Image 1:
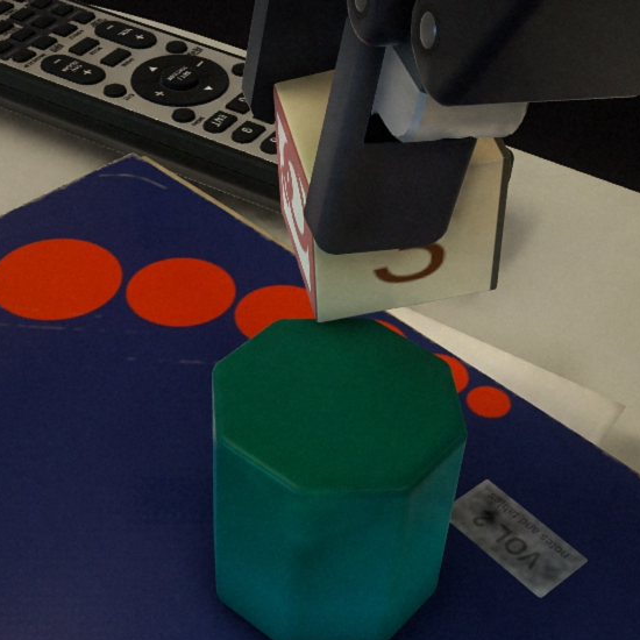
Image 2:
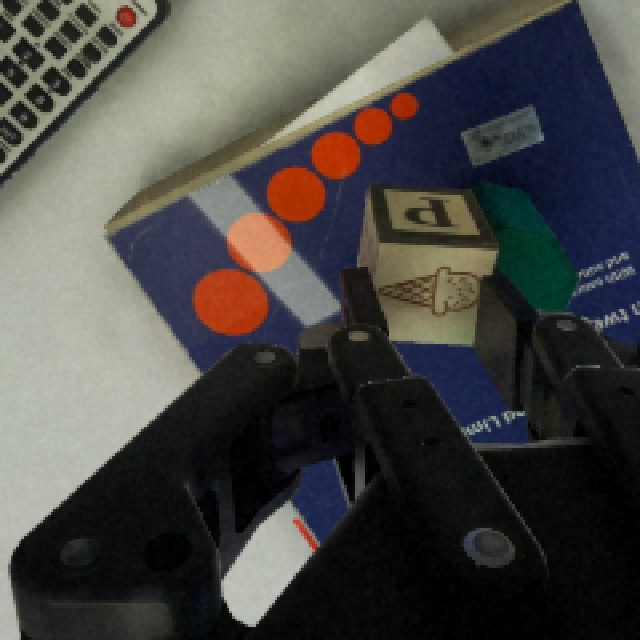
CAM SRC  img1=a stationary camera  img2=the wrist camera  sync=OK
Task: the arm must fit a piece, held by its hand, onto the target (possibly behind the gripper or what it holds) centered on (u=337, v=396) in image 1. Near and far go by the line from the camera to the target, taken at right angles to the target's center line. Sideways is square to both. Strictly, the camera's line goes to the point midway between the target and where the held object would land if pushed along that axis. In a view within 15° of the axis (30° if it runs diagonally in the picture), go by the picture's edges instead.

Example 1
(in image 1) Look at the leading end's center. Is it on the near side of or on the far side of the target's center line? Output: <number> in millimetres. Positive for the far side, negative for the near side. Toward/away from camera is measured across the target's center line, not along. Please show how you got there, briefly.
Image 1: leading end at [385, 249], target at [337, 396]
Image 2: leading end at [412, 234], target at [508, 289]
Let g be the gap along the axis, d the offset away from image 1's camera, and s the offset to the right in image 1
s ≈ 5.3 mm
In image 1 it looks 26.1 mm out along the axis: 0.72 g + 0.69 d - 0.01 s = 26.1
In image 2 it looks -23.8 mm out along the axis: 0.52 g - 0.65 d - 0.55 s = -23.8
Solving: g = 3.1 mm, d = 34.6 mm
Final answer: 34.6

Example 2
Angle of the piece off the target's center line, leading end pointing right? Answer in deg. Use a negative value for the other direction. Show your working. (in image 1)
Leading end at [385, 249]
10 mm back along its center line: [386, 205]
If it were straight, that would be at [390, 201]
The difference has a component of 4.5 px left
At about 5.99 px/mm, that's 4.5 / 5.99 = 0.8 mm
Its tail end leans asin(0.8 / 10) = 5° that way, so its leading end points right
Final answer: 5

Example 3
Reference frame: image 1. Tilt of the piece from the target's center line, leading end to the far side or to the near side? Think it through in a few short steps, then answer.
If it were straight, the piece would be seen about 53° from end-on
It's seen about 47° from end-on
Its tail end leans 53 - 47 = 6° to the near side, so its leading end points to the far side
Final answer: far side

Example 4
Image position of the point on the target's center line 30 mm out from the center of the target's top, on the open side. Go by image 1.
[351, 240]

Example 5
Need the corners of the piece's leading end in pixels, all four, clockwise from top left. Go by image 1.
[280, 210], [447, 181], [497, 290], [316, 325]

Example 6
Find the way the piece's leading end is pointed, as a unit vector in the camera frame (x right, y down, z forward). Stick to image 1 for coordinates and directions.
[0.03, 0.65, 0.76]

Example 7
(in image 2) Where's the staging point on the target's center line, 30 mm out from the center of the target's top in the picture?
[534, 348]

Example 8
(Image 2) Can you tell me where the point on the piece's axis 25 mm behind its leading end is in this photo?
[426, 286]

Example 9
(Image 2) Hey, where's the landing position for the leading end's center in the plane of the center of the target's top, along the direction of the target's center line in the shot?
[411, 230]

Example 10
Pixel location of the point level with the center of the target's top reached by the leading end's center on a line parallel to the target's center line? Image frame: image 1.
[384, 263]
